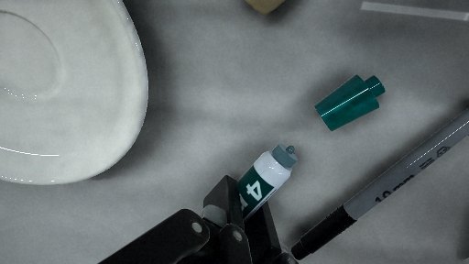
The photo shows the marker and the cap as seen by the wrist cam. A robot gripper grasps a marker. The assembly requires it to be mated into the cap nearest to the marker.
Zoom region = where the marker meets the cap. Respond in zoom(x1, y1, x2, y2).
zoom(190, 50, 370, 230)
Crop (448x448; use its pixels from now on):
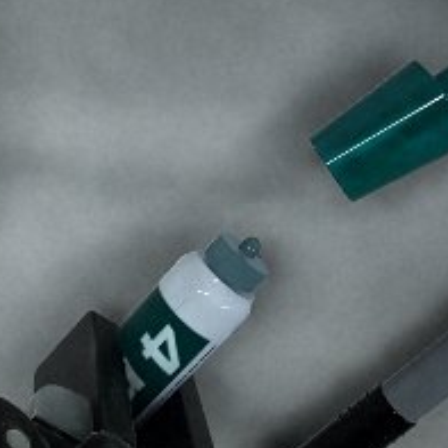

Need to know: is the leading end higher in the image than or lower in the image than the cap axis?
lower

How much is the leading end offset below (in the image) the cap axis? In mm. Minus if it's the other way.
+3.9

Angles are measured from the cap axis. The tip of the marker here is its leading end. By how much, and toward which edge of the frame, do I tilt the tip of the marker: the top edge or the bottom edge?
15.0° toward the bottom edge

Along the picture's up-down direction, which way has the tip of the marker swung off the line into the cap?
Upward

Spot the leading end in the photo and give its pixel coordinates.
(258, 238)

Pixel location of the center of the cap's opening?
(330, 169)

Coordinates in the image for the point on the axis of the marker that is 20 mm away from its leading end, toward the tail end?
(191, 310)

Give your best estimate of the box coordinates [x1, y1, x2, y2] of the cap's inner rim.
[311, 140, 350, 199]

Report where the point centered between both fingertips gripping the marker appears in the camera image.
(114, 370)

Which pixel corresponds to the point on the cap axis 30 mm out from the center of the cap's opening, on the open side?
(200, 251)

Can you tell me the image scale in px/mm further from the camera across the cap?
0.3

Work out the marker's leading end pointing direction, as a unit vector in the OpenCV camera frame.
[0.62, -0.73, -0.27]

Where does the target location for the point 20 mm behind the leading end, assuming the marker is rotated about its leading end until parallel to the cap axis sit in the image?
(175, 289)

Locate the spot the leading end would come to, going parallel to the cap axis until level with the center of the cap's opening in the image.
(342, 187)
